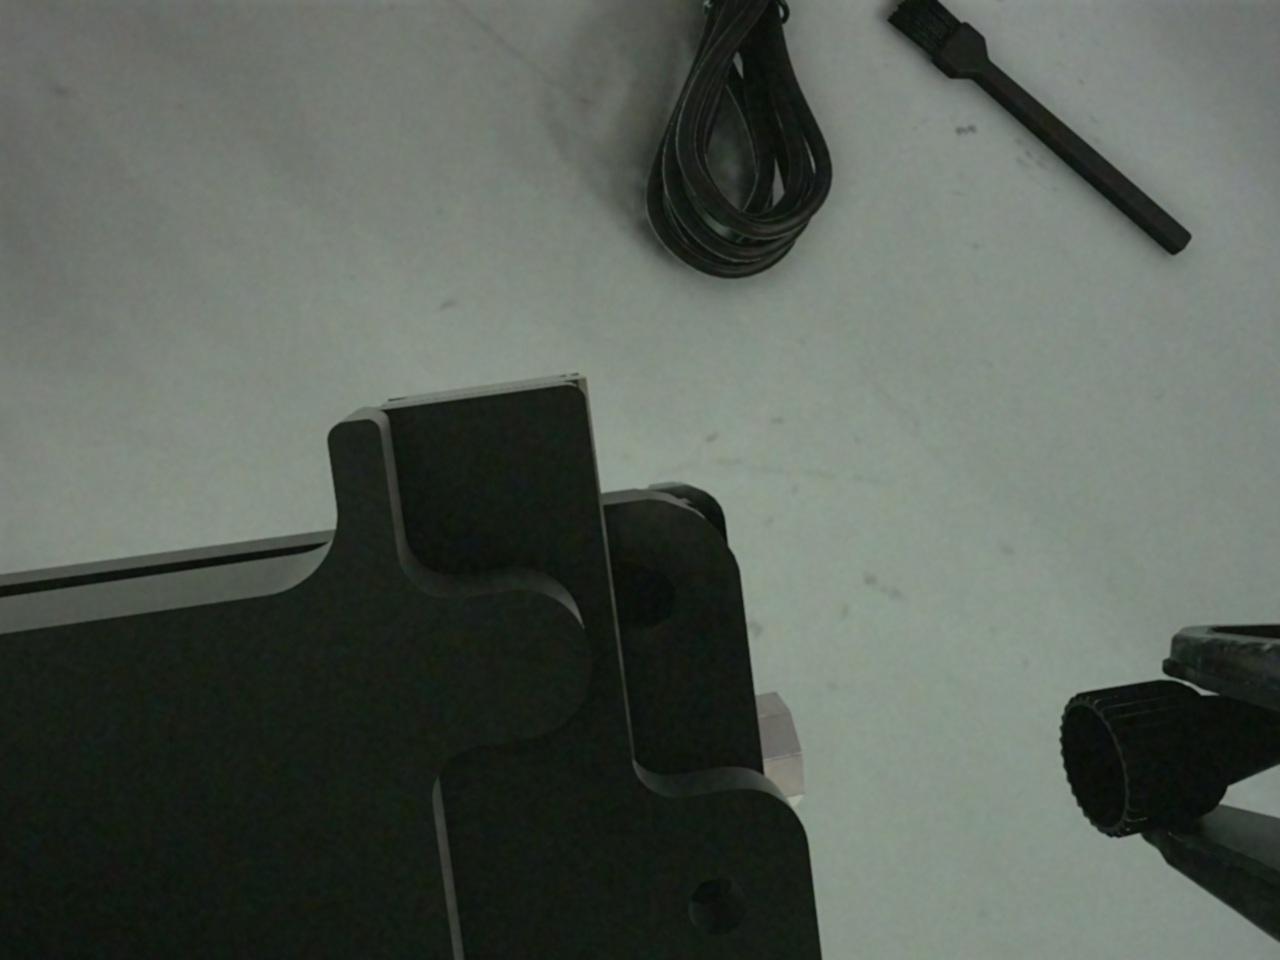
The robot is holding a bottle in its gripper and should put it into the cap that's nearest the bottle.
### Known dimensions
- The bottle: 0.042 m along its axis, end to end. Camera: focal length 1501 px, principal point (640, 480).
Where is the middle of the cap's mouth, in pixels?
(1093, 765)

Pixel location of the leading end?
(786, 748)

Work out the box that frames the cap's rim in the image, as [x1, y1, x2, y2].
[1062, 705, 1125, 827]

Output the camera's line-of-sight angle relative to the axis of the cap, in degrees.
64°

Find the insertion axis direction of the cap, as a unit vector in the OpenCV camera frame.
[0.97, -0.15, 0.19]

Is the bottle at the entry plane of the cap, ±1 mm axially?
No

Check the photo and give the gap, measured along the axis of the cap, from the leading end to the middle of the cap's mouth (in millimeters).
33.8 mm

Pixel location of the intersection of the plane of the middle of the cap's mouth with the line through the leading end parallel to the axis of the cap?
(1080, 690)

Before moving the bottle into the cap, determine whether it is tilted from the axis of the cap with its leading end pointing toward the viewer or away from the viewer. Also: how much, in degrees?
0°

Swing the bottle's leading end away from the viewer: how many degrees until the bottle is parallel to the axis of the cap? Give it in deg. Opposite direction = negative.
0

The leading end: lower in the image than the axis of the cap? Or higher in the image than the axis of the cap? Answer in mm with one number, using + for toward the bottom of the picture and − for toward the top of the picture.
-8.1

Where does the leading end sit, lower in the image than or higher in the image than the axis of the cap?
Higher

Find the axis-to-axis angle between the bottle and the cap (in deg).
0°
